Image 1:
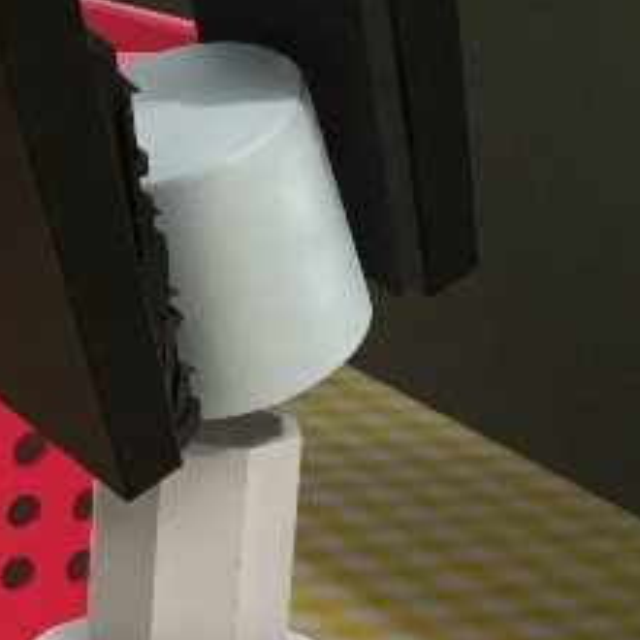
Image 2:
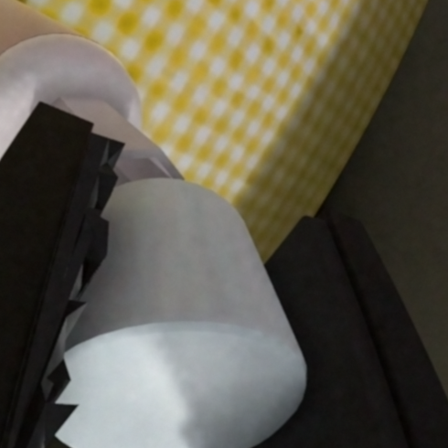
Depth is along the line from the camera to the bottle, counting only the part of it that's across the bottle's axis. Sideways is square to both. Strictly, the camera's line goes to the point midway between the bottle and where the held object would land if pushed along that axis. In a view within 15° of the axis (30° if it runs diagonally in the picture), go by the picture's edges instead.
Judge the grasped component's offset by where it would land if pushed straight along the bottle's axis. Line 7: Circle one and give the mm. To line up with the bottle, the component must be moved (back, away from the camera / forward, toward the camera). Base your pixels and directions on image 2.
Forward, toward the camera, 3 mm
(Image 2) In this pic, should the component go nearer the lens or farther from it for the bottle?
Nearer
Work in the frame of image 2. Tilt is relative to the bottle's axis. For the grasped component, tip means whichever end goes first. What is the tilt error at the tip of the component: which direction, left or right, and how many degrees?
Right, 20°
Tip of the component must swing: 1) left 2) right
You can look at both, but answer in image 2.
1
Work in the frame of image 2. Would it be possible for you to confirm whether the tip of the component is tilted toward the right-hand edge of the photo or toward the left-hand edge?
It is tilted toward the right-hand edge.
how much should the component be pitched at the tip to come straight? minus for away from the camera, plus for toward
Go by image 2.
+21°
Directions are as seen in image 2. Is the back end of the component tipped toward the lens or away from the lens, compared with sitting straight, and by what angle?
Toward the lens, 21°
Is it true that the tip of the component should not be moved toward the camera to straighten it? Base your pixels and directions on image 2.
No
